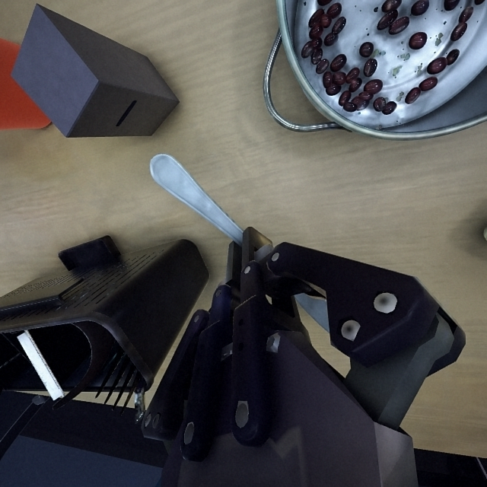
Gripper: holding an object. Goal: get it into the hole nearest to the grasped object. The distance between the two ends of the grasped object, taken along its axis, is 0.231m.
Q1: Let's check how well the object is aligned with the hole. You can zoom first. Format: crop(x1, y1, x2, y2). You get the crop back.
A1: crop(20, 0, 270, 250)
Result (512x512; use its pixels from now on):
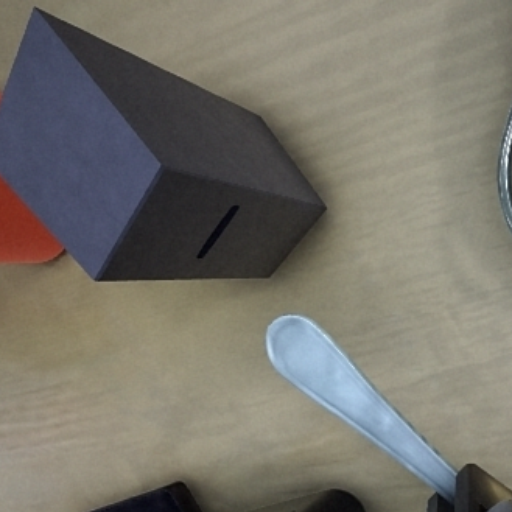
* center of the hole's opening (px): [217, 232]
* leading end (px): [270, 325]
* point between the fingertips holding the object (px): [472, 497]
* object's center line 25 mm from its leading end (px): [337, 385]
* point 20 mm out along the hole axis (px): [264, 292]
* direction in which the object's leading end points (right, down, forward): [-0.73, -0.65, -0.20]
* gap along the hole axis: 30.1 mm
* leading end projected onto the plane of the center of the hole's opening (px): [195, 233]
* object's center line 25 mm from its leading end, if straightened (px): [327, 395]
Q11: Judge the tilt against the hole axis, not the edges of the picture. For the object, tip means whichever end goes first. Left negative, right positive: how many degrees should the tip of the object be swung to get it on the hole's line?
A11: 10°
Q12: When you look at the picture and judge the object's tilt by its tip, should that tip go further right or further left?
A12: The tip should go further right.
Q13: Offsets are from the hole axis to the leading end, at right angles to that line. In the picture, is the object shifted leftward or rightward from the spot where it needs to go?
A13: It's shifted leftward.
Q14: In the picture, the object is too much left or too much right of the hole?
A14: Too much left
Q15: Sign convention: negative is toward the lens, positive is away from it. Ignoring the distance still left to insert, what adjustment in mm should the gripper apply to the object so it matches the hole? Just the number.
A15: 6.2
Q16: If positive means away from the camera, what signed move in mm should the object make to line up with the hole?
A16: +6.2 mm
